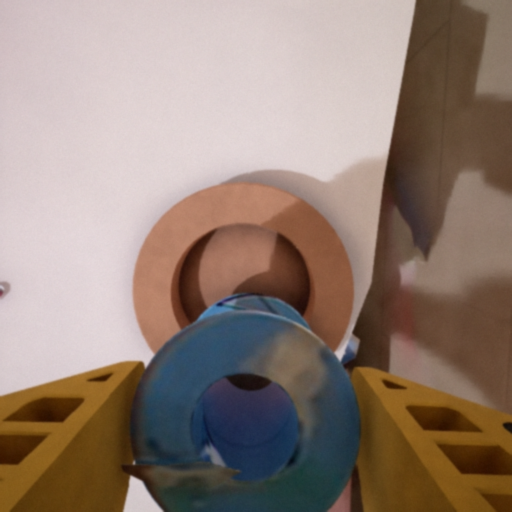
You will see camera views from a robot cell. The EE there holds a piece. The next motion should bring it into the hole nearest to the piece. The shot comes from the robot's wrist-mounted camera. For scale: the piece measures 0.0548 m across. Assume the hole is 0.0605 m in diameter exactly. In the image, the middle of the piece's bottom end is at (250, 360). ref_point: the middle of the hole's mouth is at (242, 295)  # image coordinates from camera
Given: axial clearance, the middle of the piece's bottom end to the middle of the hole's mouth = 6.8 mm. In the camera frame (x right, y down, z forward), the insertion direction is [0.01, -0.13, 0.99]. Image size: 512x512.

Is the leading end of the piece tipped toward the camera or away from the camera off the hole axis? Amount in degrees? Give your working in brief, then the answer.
If it were straight, the piece would be seen about 25° from end-on
It's seen about 15° from end-on
Its rear end leans 25 - 15 = 10° toward the camera, so its leading end points away from the camera
Answer: away, 10°

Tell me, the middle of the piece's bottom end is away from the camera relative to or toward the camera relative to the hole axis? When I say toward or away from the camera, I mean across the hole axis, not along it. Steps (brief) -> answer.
Leading end at (250, 360), hole at (242, 295)
Gap along the axis ≈ 6.8 mm
Pushed straight in, it lands at (251, 353)
Its miss has a component of 56.3 px away from the camera
Scale that way ≈ 2.28 px/mm
Offset = 56.3 / 2.28 = 24.7 mm
Answer: away

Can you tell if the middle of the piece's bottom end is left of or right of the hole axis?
right

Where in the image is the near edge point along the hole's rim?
(250, 223)

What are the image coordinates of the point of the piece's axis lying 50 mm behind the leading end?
(246, 413)

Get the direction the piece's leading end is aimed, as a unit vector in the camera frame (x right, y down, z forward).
[0.01, 0.04, 1.00]

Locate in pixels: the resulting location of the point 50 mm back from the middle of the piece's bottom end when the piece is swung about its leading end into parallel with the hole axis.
(245, 445)

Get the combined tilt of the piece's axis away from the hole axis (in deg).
10°
